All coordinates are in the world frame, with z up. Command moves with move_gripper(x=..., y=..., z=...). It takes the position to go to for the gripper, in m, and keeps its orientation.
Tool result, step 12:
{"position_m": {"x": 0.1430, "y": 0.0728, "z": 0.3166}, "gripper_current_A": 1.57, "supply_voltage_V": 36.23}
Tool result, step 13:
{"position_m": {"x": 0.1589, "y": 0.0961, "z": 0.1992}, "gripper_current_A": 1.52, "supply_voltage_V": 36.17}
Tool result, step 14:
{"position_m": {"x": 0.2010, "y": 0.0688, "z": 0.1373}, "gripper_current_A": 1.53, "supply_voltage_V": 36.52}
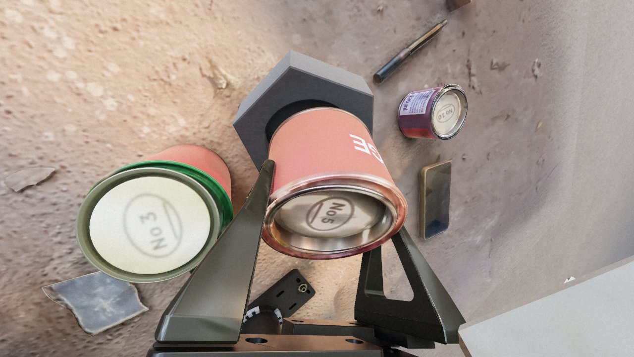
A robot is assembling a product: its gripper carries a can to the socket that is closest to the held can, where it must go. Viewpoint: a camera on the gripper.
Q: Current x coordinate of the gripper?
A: 0.2010 m

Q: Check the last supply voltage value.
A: 36.52 V

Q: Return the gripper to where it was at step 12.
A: move_gripper(x=0.1430, y=0.0728, z=0.3166)

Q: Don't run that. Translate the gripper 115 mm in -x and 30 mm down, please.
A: move_gripper(x=0.0860, y=0.0688, z=0.1073)
